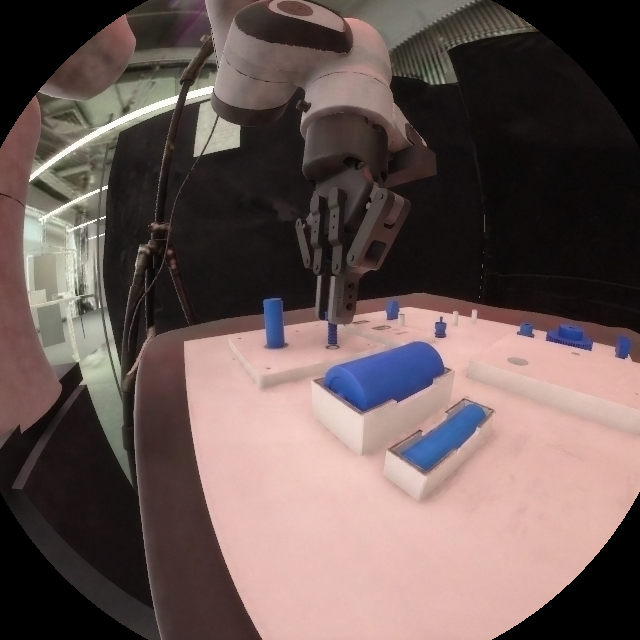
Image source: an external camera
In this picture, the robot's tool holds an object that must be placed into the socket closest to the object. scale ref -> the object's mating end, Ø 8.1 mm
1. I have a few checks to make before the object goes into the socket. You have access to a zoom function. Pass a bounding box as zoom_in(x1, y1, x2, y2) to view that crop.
zoom_in(270, 280, 370, 380)
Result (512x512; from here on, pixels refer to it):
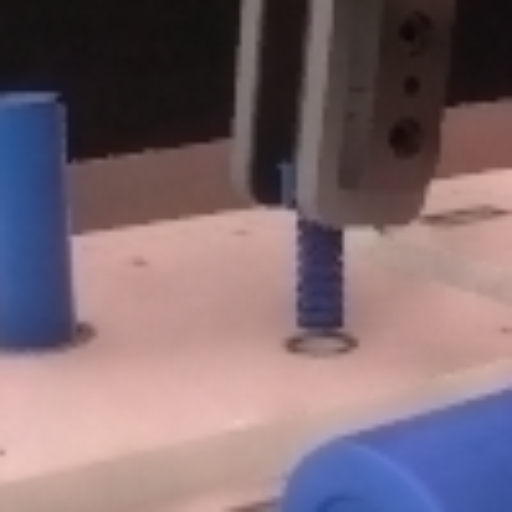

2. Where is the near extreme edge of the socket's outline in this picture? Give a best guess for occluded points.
(320, 351)

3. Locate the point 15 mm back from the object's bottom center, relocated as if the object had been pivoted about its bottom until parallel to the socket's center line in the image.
(318, 237)

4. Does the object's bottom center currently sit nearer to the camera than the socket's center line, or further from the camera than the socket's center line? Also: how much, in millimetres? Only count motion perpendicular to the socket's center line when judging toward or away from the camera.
Hard to tell from this view: probably between 2.0 mm nearer and 10.0 mm further. A closer look or another angle would help.

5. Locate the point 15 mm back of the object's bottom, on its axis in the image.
(320, 237)

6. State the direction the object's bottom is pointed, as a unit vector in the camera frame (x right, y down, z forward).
[0.01, 0.98, 0.19]

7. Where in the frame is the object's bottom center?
(320, 324)

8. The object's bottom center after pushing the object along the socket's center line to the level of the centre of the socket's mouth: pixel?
(320, 331)

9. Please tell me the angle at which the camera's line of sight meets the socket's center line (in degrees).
72 degrees

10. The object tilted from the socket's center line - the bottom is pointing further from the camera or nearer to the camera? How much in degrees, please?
nearer, 1 degree

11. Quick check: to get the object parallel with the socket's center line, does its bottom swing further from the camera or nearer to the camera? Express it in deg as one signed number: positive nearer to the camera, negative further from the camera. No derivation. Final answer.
-1

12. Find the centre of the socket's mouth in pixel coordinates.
(320, 343)

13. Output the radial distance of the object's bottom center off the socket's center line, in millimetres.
6.3 mm
